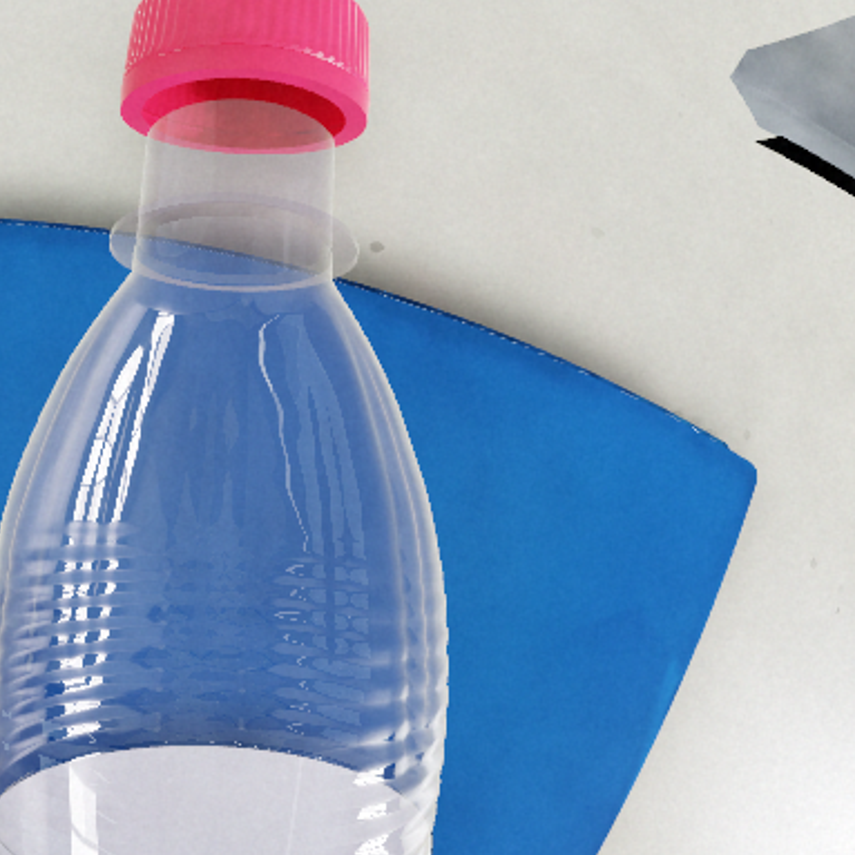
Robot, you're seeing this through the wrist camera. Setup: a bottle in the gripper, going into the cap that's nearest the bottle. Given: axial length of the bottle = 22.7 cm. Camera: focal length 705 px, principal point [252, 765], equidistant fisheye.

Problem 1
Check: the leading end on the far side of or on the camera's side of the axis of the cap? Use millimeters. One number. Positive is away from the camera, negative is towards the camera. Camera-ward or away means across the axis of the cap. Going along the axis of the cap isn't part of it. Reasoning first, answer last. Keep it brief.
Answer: Leading end at [240, 146], cap at [243, 117]
Gap along the axis ≈ 2.9 mm
Pushed straight in, it lands at [242, 129]
Its miss has a component of 12.4 px away from the camera
Scale that way ≈ 2.56 px/mm
Offset = 12.4 / 2.56 = 4.8 mm
Final answer: +4.8
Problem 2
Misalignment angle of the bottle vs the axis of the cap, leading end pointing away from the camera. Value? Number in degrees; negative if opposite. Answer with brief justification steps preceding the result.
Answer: If it were straight, the bottle would be seen about 69° from end-on
It's seen about 59° from end-on
Its rear end leans 69 - 59 = 10° towards the camera, so its leading end points away from the camera
Final answer: +10
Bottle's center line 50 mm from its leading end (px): [220, 487]
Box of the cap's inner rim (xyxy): [141, 77, 345, 148]
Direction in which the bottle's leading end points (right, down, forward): [0.05, -0.95, -0.32]
